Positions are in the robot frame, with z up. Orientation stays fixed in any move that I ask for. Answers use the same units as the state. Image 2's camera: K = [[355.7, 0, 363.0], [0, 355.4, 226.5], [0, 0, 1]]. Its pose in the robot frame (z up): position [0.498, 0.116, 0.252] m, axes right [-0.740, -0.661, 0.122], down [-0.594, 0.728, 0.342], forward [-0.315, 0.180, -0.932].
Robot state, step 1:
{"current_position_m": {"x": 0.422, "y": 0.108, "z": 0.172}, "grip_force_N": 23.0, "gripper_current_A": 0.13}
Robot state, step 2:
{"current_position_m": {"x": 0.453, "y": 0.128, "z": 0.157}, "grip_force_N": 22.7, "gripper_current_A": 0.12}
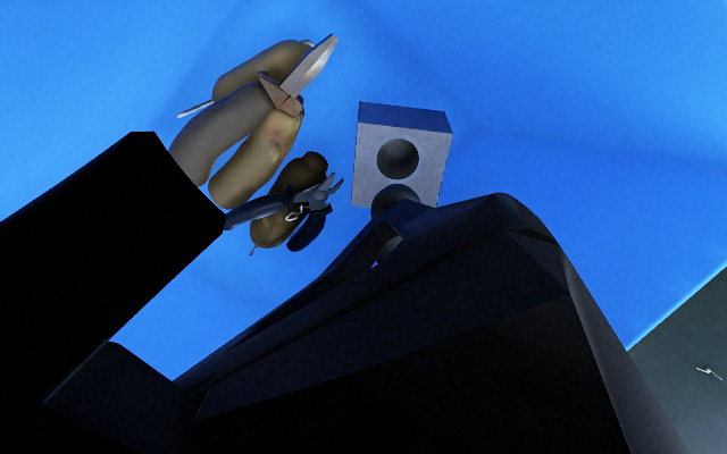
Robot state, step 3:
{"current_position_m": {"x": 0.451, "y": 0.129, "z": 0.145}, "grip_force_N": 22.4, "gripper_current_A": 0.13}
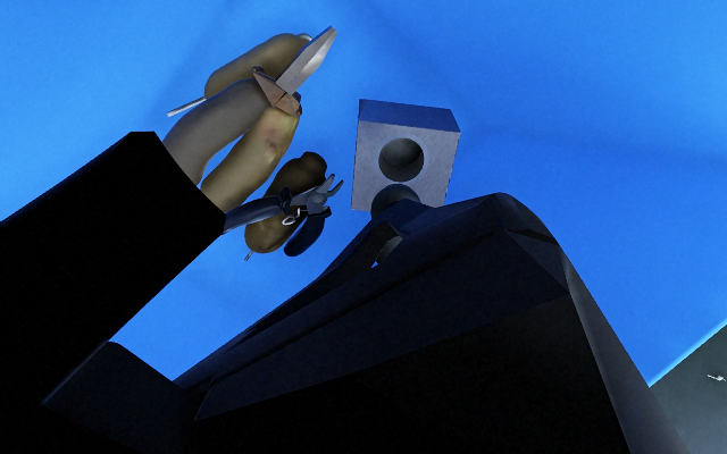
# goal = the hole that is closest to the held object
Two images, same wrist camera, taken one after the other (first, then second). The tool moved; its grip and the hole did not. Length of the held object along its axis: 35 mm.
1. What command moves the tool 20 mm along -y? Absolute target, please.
{"x": 0.451, "y": 0.109, "z": 0.145}
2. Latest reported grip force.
22.4 N
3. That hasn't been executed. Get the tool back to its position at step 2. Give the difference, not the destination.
{"x": 0.002, "y": -0.001, "z": 0.012}
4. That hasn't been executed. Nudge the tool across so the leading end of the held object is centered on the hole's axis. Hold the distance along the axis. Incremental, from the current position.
{"x": 0.002, "y": -0.003, "z": 0.001}
